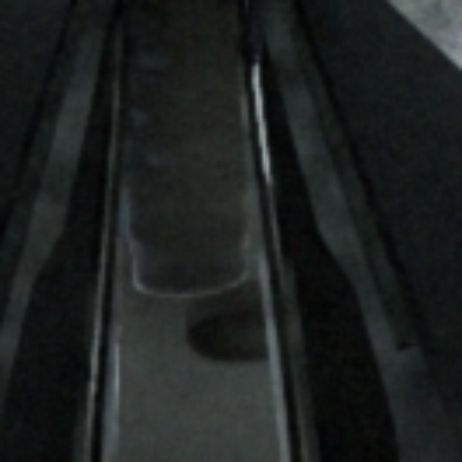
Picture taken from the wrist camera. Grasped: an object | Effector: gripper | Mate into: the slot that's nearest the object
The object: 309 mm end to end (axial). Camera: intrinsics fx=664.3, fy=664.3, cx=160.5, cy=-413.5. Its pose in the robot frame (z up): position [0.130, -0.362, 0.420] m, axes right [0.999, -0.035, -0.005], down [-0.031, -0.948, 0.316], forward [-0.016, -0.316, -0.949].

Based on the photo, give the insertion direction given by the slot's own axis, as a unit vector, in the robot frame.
[-0.02, -1.00, 0.00]
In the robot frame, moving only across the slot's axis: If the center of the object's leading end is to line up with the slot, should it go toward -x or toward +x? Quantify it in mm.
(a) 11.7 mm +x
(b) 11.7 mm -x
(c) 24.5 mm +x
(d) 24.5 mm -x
a
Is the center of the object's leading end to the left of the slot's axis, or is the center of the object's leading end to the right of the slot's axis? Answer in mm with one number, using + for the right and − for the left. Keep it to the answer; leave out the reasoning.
-11.3
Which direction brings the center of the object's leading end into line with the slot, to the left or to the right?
right
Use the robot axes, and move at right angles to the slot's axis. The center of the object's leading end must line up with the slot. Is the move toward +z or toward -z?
-z
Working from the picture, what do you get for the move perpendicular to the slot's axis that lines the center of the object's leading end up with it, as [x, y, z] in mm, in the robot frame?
[11.7, -0.2, -3.1]
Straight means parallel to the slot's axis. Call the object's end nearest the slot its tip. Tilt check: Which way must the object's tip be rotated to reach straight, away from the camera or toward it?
The tip must be rotated 6° toward the camera.
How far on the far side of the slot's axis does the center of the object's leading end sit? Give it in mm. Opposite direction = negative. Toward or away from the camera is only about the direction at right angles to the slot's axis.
-4.4
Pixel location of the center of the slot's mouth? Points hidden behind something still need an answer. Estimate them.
[249, 318]
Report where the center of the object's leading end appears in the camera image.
[190, 279]
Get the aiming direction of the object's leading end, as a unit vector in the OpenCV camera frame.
[0.03, 0.91, 0.41]
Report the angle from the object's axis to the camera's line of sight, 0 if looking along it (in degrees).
20
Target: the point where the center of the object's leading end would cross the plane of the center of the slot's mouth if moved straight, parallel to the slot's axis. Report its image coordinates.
[190, 341]
